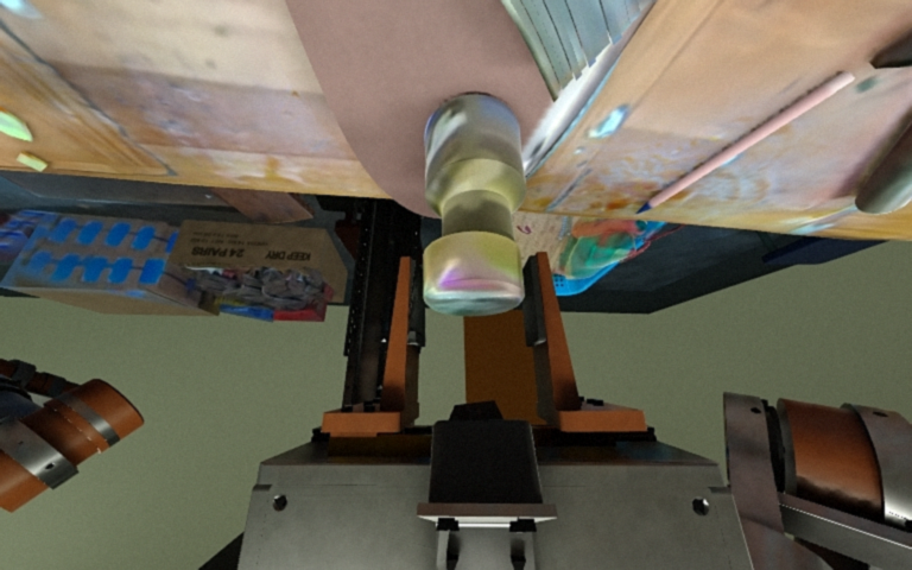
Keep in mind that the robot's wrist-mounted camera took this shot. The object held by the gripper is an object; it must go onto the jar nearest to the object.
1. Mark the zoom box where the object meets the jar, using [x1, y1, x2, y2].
[400, 170, 570, 340]
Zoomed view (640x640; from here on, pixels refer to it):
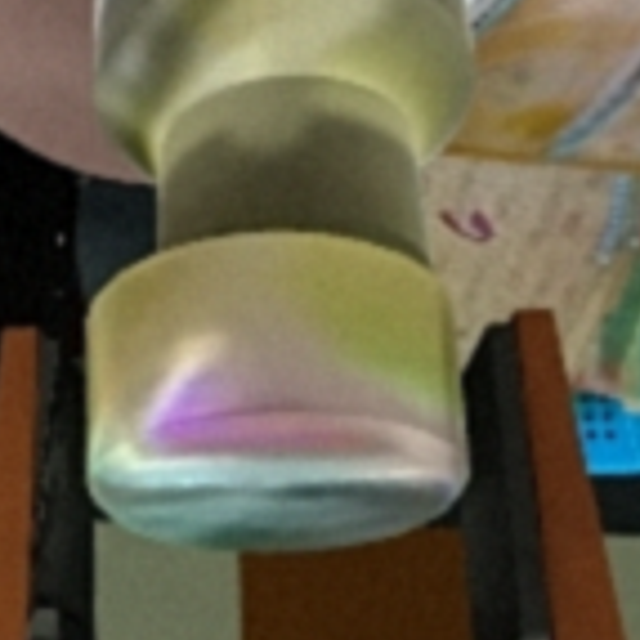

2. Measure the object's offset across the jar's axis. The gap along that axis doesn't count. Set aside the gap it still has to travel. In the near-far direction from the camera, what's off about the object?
It's too near the camera.

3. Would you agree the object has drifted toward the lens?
Yes

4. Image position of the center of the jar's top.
(294, 291)

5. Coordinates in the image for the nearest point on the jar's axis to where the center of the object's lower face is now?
(298, 359)

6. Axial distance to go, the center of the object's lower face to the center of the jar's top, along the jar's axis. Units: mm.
10.5 mm

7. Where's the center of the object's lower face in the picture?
(269, 336)

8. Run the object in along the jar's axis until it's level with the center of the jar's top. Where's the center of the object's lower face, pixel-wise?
(266, 265)

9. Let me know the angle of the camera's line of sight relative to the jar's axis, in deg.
61 deg

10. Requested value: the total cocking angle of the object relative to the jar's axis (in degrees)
0 deg
